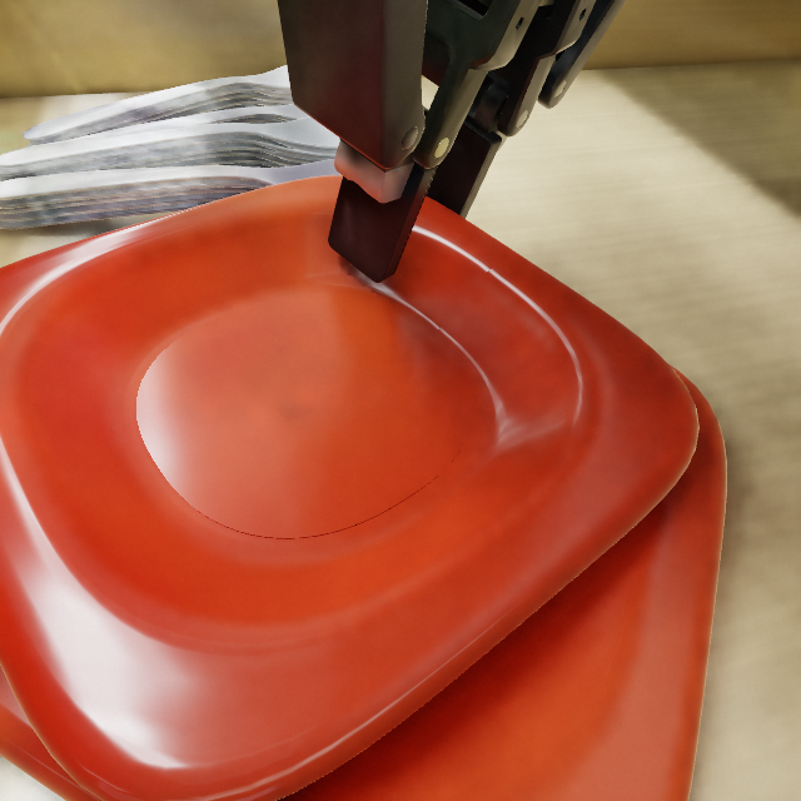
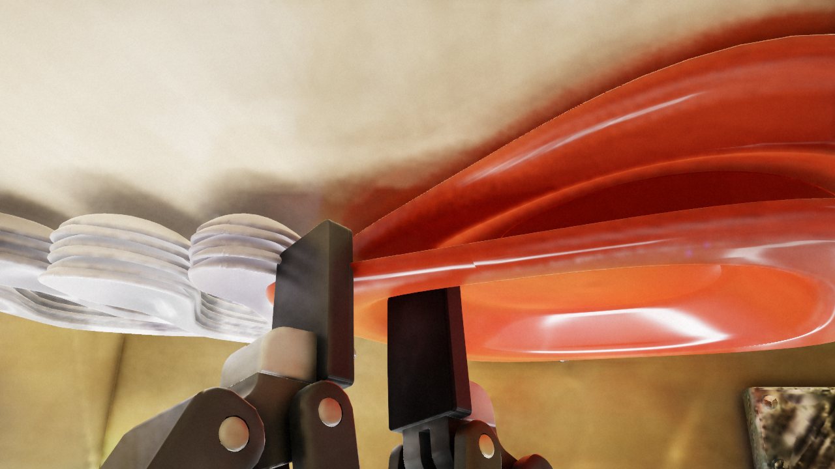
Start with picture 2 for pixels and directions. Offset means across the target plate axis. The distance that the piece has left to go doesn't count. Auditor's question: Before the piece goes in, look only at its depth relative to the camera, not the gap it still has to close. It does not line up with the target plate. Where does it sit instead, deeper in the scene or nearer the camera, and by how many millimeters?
Deeper in the scene, 4.9 mm
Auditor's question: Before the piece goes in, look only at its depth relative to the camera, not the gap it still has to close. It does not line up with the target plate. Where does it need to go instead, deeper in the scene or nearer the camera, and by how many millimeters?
Nearer the camera, 4.9 mm
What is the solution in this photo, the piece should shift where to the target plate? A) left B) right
B
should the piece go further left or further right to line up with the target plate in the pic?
further right
